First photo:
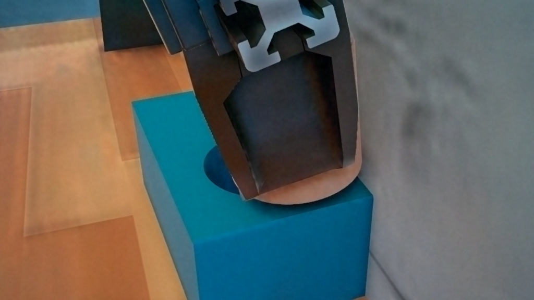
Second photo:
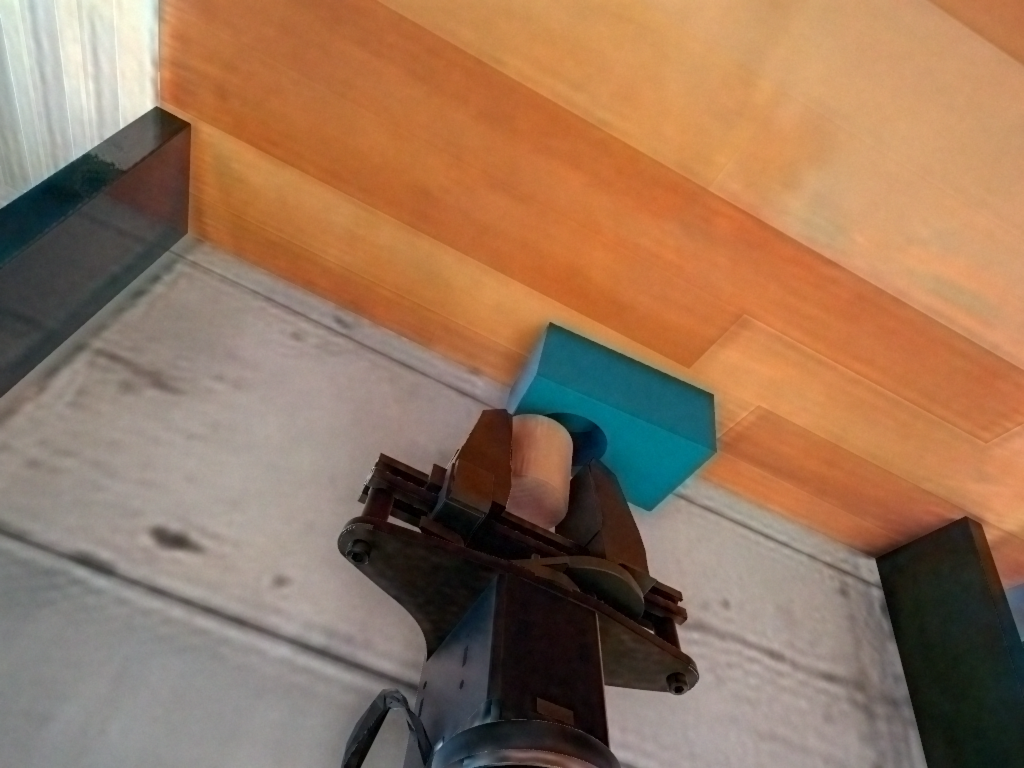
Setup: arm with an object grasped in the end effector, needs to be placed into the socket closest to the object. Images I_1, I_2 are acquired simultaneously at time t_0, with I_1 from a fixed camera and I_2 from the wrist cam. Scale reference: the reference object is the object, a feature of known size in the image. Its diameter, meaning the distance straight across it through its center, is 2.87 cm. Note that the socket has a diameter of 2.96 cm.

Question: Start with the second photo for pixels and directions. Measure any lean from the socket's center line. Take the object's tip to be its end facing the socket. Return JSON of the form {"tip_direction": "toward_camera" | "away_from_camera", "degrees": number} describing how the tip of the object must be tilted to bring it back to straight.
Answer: {"tip_direction": "toward_camera", "degrees": 6}
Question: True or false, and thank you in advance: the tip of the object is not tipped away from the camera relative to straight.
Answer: False
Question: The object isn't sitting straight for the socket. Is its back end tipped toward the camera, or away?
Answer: Toward
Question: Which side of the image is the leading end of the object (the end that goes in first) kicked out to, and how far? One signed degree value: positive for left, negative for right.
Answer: 3°
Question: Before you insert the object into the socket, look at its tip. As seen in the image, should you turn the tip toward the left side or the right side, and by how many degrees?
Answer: The right side, 3 degrees
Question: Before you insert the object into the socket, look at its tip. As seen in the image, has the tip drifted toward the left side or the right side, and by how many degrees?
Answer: The left side, 3 degrees
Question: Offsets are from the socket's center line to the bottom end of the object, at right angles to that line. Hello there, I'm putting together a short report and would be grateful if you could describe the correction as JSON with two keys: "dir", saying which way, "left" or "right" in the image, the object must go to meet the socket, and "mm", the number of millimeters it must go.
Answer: {"dir": "right", "mm": 11.7}
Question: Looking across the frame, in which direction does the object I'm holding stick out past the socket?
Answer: To the left.
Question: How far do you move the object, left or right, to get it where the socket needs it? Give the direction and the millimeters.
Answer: 11.7 mm right
